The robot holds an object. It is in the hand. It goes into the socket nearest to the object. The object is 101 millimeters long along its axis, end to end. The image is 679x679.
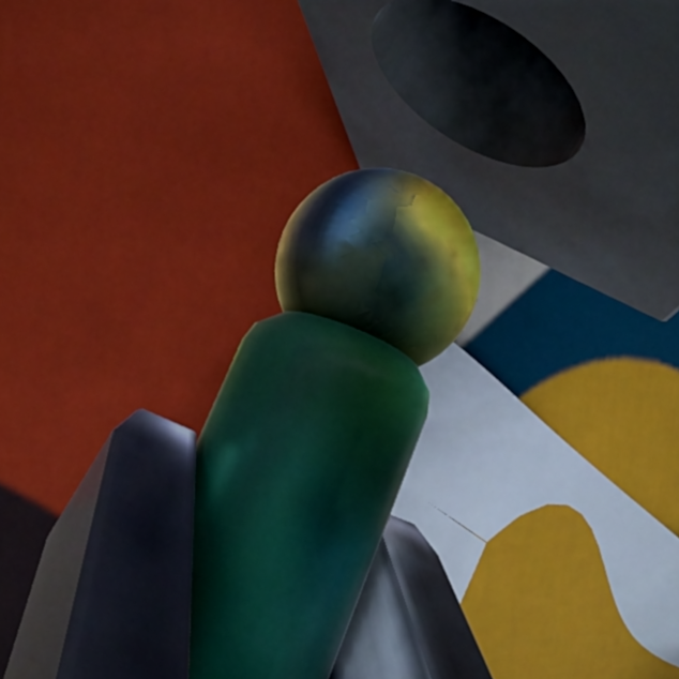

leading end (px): [413, 184]
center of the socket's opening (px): [473, 92]
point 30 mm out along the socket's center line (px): [354, 284]
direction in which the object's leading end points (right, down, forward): [0.37, -0.91, 0.17]
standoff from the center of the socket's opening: 14.7 mm
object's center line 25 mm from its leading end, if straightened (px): [312, 347]
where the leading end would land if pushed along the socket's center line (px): [470, 92]
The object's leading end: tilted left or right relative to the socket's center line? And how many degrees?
left, 9°
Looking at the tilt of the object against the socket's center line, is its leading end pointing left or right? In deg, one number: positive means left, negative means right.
9
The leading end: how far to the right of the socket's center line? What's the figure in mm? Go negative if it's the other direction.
-0.3
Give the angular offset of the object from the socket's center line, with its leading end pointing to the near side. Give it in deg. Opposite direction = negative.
-6
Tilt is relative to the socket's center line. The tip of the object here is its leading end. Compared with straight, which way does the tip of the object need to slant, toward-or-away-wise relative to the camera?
Toward the camera
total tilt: 11°
